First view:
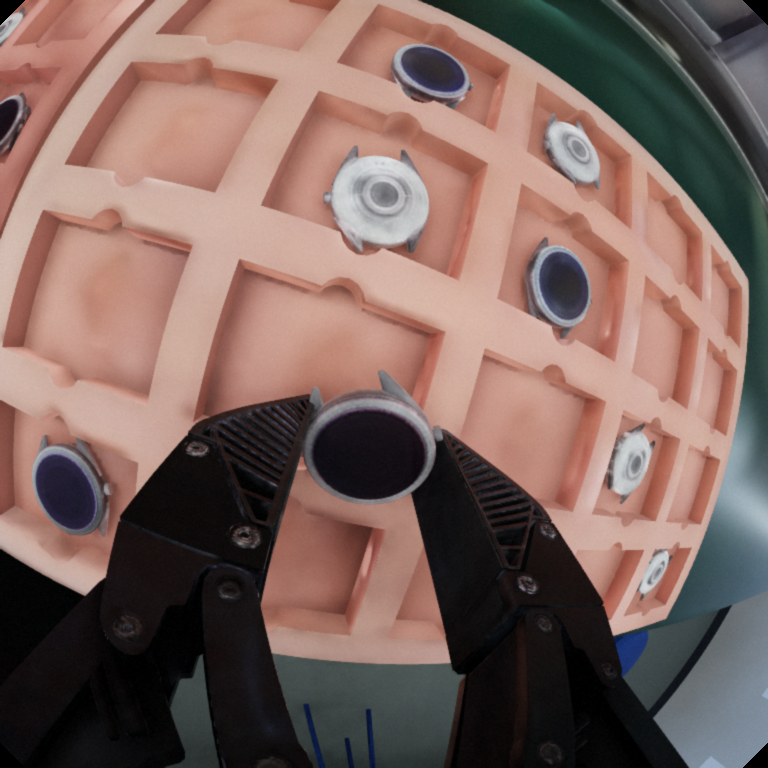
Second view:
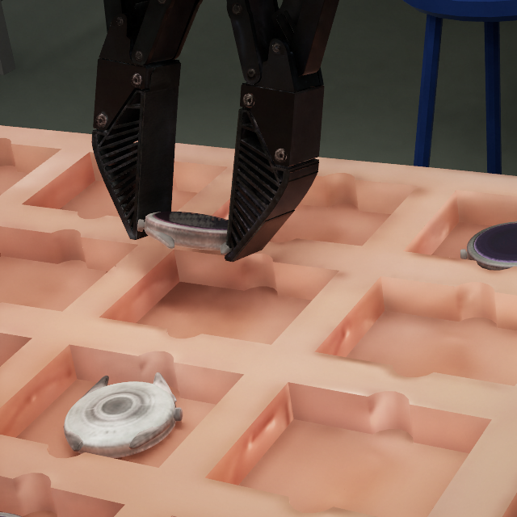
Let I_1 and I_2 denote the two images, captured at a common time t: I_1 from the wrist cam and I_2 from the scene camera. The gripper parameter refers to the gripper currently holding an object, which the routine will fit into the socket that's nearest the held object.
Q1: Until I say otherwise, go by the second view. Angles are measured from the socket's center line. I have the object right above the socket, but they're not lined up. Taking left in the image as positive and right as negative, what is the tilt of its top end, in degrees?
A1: -17°
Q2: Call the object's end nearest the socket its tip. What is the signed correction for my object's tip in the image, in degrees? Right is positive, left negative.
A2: 17°
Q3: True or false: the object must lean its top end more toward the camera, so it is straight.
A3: True
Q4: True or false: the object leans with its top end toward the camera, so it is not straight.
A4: False
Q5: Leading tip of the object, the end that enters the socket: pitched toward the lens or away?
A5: Toward the lens
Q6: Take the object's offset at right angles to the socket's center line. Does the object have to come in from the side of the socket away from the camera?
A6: Yes
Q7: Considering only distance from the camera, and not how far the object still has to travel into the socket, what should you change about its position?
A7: Move it closer to the camera
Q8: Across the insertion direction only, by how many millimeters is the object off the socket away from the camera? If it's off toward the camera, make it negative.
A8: +24 mm
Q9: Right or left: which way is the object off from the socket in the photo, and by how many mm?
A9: Left, 7 mm
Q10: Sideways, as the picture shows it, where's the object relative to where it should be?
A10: Too far left
